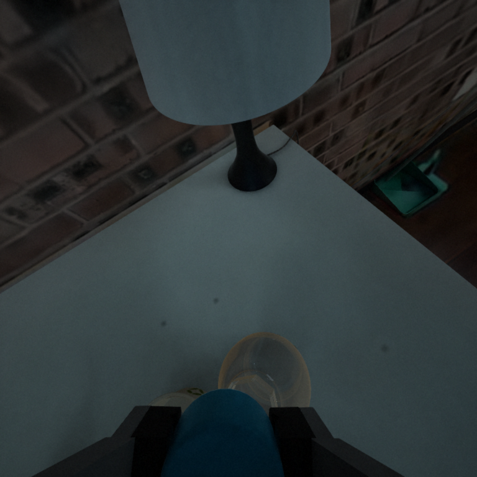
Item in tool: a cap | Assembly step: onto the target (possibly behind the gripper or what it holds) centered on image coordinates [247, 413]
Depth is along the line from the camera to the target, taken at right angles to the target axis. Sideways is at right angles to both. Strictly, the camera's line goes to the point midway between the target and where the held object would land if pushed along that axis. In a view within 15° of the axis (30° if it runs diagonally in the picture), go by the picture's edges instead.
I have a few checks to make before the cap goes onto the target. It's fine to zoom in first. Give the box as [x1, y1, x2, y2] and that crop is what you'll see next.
[140, 297, 320, 477]
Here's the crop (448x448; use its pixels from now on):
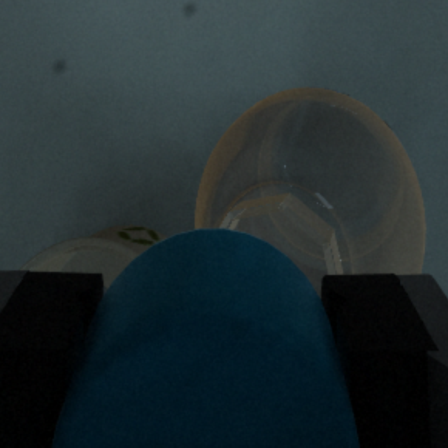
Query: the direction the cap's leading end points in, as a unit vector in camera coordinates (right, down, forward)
[-0.04, 0.12, 0.99]
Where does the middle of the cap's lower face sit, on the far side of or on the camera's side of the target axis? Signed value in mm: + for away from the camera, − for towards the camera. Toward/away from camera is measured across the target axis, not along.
1.8
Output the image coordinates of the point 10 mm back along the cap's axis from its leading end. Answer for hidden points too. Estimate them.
(207, 435)
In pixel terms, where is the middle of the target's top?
(267, 289)
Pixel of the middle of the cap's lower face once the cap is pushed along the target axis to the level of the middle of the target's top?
(250, 289)
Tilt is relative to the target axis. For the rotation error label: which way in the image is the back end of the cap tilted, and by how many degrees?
Right, 21.7°
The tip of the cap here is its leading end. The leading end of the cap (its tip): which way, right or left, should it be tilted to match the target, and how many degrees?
Right, 21.7°
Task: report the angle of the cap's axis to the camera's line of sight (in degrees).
36.8°
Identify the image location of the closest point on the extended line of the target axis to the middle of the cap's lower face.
(232, 357)
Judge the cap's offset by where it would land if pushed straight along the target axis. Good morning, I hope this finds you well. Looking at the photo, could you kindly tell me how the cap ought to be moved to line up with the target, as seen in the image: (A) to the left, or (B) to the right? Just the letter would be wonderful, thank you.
B
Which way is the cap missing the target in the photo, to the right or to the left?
It's missing it to the left.
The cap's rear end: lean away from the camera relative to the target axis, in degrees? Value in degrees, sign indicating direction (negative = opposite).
7.8
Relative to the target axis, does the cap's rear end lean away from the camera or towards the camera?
Away
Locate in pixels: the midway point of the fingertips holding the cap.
(211, 326)
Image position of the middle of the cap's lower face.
(210, 356)
